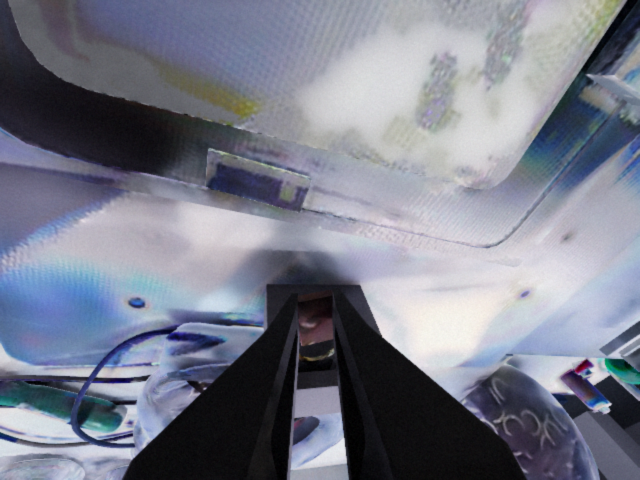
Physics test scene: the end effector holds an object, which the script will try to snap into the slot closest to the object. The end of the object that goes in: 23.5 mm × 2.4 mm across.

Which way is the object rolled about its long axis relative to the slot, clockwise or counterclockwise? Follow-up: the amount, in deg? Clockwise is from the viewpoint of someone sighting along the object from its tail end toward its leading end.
4 deg counterclockwise

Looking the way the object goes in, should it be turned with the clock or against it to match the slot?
With it

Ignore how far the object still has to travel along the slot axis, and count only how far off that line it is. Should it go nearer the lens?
Yes

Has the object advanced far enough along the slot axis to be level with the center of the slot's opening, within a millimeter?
Yes

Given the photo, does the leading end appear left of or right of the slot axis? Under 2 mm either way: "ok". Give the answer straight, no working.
Right

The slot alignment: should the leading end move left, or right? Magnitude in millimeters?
3.4 mm left
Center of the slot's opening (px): [309, 365]
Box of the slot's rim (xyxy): [282, 358, 334, 373]
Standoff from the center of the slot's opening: 0.7 mm
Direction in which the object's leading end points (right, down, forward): [0.02, 0.83, 0.55]

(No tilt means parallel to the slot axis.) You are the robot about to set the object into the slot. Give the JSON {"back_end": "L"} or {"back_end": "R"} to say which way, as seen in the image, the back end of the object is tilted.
{"back_end": "L"}

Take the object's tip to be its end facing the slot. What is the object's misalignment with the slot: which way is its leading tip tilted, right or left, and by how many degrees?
Right, 11 degrees
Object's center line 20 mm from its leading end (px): [316, 336]

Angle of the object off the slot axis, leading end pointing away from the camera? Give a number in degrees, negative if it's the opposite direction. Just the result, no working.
3
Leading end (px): [317, 360]

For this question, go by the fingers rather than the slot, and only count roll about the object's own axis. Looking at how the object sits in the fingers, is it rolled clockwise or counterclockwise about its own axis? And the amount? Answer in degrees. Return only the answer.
13 deg counterclockwise
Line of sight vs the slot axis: 32 deg
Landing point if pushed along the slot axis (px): [317, 361]
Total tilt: 11 deg
